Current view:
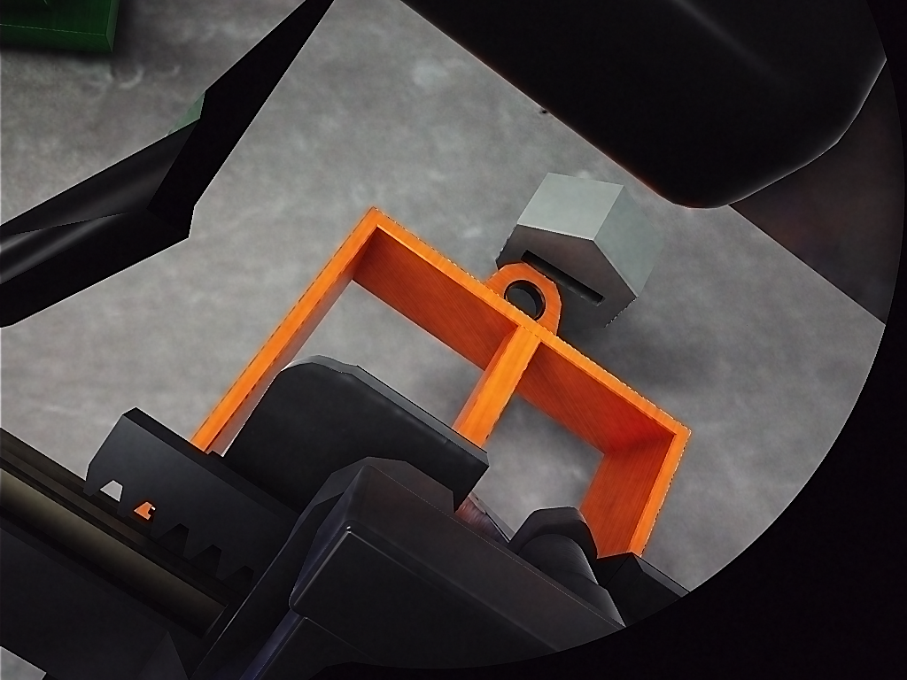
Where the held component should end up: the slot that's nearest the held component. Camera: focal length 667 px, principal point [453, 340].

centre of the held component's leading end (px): [537, 276]
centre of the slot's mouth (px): [562, 278]
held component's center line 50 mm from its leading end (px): [463, 401]
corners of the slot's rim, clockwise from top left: [526, 249], [606, 298], [597, 307], [519, 259]
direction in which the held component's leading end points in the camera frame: [0.48, -0.77, 0.42]
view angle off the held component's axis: 56.9 deg
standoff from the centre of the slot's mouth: 7 mm
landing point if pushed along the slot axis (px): [546, 260]
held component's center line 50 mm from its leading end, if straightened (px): [463, 401]

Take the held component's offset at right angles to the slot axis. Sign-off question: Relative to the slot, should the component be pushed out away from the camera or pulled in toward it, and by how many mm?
Out away from the camera, 5 mm

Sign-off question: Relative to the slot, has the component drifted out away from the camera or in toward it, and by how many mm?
In toward the camera, 5 mm

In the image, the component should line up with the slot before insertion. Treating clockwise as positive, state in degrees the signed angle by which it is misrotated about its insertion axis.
+7.3°
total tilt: 0.0 deg
